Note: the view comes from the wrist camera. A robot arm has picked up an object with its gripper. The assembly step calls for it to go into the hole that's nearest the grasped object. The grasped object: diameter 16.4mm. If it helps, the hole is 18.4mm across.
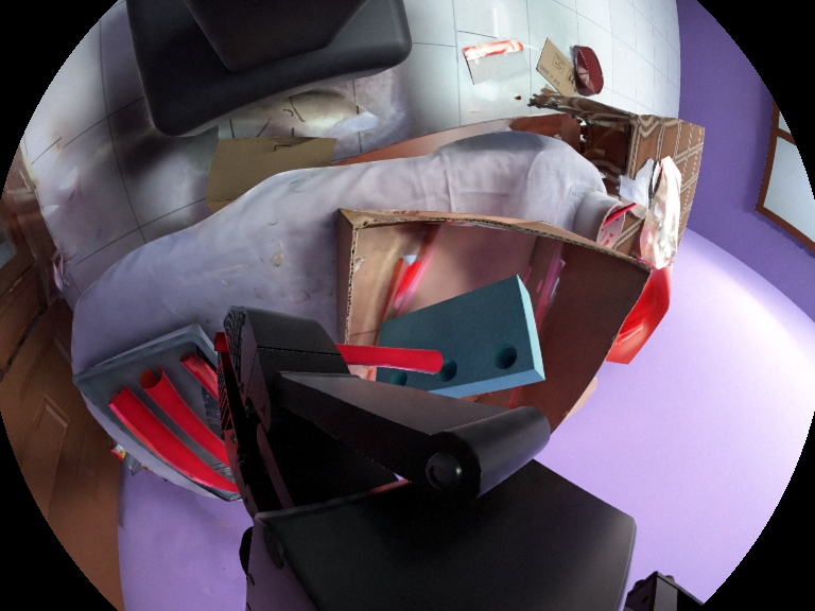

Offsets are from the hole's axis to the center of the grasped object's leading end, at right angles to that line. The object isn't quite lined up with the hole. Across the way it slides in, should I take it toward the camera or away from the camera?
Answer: away

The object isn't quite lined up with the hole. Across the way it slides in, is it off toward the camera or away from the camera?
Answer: toward

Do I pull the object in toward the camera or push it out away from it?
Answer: Push it out away from the camera, 2.0 mm.

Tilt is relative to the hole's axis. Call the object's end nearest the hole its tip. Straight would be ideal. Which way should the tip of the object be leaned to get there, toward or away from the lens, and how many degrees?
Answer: Away from the lens, 4°

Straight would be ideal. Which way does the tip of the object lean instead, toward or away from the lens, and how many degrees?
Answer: Toward the lens, 4°

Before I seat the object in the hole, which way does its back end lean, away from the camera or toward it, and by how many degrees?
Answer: Away from the camera, by 4 degrees.

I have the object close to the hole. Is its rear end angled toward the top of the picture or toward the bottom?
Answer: Bottom

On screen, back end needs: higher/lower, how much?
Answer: Higher, 18°

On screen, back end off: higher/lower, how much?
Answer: Lower, 18°
